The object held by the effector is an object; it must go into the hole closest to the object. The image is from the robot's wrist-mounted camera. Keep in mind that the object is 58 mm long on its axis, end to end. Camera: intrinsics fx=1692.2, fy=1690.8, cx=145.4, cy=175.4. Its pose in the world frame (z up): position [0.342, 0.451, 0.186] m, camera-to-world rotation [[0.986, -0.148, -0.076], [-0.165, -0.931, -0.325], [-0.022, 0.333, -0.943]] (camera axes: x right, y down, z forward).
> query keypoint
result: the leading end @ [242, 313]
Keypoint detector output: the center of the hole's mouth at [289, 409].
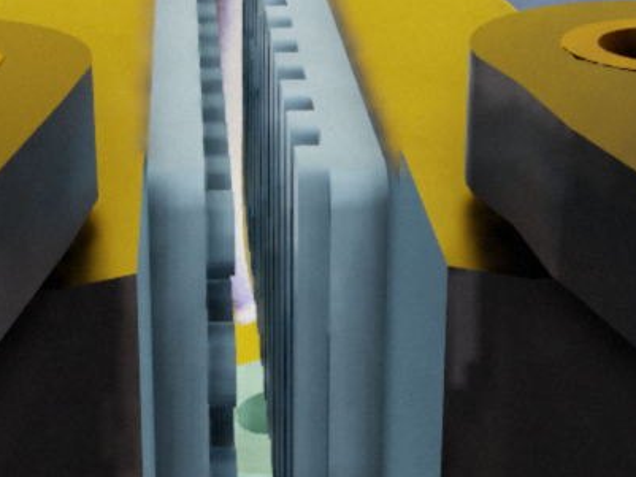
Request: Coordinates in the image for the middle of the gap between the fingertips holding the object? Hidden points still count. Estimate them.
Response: [226, 50]
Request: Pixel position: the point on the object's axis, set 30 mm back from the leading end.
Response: [225, 32]
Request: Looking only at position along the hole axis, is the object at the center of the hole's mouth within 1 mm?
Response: no
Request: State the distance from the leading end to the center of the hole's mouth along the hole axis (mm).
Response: 9.3 mm
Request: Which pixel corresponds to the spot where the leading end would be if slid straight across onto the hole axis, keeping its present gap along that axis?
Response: [273, 308]
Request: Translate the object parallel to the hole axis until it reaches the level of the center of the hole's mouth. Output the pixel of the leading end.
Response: [259, 414]
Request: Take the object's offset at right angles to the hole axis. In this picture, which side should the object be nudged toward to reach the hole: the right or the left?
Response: It should be nudged toward the right.
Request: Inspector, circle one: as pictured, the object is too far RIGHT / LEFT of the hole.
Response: Left
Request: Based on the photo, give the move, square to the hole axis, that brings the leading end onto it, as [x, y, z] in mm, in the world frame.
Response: [2.5, 0.0, -0.1]
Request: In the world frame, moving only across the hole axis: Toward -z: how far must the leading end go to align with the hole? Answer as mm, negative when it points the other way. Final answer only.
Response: 0.1
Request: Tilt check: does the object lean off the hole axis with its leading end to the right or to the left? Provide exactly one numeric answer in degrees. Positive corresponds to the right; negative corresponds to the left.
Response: -3.9
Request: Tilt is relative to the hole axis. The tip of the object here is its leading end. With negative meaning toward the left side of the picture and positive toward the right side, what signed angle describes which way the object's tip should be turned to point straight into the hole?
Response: +3.9°
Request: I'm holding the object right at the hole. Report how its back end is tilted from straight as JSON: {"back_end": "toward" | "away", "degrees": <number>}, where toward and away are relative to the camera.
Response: {"back_end": "toward", "degrees": 25.8}
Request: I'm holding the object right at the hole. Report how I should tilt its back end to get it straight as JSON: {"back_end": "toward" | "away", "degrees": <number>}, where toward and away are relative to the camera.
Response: {"back_end": "away", "degrees": 25.8}
